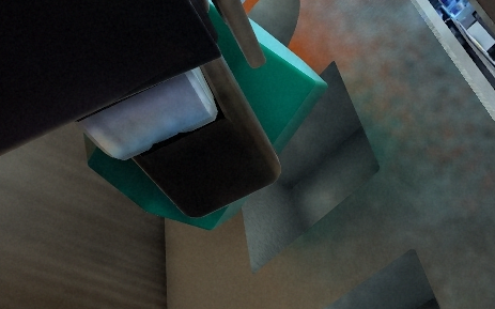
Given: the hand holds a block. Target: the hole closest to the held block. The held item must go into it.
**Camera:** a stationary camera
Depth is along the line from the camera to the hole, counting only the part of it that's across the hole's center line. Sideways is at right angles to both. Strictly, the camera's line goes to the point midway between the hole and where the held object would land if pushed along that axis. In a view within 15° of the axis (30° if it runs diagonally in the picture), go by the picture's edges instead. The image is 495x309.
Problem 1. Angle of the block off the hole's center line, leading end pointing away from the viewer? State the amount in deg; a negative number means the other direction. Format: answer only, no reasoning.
1
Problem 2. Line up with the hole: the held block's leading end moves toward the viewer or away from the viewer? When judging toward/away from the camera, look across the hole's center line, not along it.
toward
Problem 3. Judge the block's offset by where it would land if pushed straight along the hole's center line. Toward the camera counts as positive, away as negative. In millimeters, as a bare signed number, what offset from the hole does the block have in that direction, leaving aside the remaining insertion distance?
-12
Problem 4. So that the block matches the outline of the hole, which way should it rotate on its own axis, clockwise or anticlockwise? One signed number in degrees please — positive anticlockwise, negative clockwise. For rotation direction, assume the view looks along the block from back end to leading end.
-16
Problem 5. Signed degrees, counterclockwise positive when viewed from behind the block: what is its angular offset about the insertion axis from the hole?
+16
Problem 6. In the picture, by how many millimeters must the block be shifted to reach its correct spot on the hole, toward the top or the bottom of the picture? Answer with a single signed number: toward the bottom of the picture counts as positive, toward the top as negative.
+3 mm
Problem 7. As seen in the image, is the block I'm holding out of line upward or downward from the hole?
upward
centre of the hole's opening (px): (293, 165)
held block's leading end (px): (269, 139)
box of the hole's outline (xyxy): [234, 59, 380, 275]
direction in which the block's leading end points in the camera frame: [0.67, 0.28, 0.69]
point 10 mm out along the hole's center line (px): (260, 149)
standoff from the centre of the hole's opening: 2 mm
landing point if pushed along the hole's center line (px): (276, 142)
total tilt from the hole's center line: 1°
